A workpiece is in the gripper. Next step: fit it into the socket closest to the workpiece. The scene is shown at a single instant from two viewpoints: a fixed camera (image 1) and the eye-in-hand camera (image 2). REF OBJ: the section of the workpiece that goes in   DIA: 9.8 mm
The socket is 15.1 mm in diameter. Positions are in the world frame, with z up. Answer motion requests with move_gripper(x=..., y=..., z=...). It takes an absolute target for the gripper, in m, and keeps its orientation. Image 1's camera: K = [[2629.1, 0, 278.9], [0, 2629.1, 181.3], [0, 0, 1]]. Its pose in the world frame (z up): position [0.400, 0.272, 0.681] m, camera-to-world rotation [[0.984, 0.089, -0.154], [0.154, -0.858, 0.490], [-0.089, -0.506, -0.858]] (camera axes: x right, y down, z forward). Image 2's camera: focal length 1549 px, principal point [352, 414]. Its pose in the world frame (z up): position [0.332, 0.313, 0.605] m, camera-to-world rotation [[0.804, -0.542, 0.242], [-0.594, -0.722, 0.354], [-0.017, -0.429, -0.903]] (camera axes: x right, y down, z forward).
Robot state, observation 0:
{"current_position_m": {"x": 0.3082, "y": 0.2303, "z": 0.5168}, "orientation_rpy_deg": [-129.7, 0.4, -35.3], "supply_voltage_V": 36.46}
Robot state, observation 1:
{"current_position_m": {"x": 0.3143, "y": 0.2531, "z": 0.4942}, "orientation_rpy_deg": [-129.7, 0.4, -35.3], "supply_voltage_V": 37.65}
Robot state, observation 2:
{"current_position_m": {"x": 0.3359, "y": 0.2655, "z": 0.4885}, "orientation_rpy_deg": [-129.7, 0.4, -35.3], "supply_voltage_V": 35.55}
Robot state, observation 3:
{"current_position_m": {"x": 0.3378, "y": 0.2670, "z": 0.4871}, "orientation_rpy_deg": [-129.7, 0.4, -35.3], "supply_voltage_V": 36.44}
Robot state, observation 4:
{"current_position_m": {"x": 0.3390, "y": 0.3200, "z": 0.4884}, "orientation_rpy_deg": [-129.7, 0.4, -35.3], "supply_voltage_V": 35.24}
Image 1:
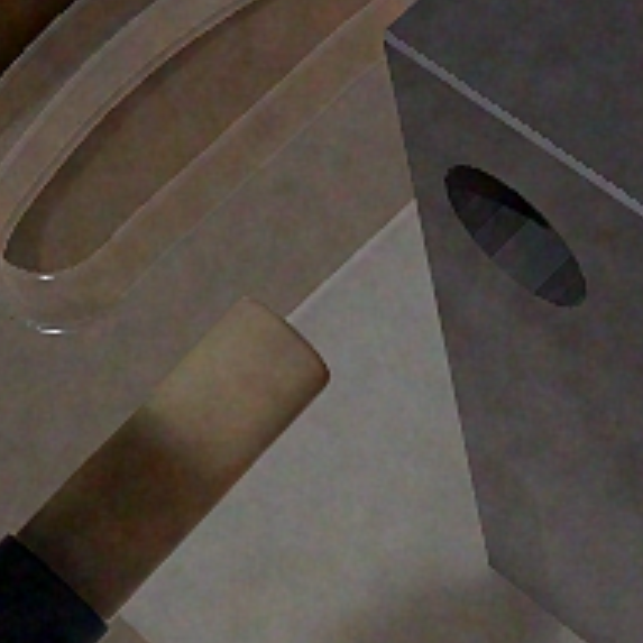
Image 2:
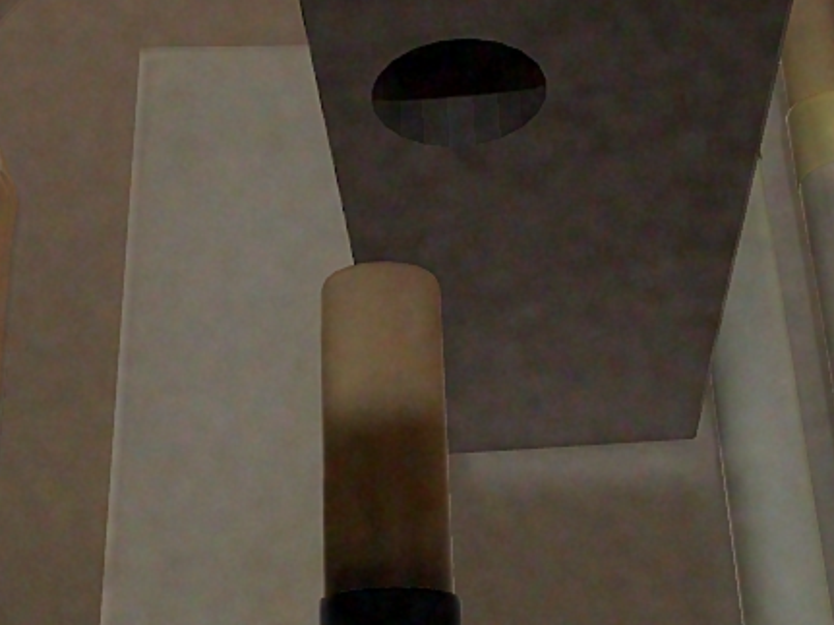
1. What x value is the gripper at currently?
0.3390 m
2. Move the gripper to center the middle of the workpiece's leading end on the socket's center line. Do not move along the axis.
move_gripper(x=0.3450, y=0.3158, z=0.4884)
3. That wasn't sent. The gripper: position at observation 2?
{"x": 0.3359, "y": 0.2655, "z": 0.4885}
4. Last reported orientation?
[-129.7, 0.4, -35.3]
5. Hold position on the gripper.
move_gripper(x=0.3390, y=0.3200, z=0.4884)
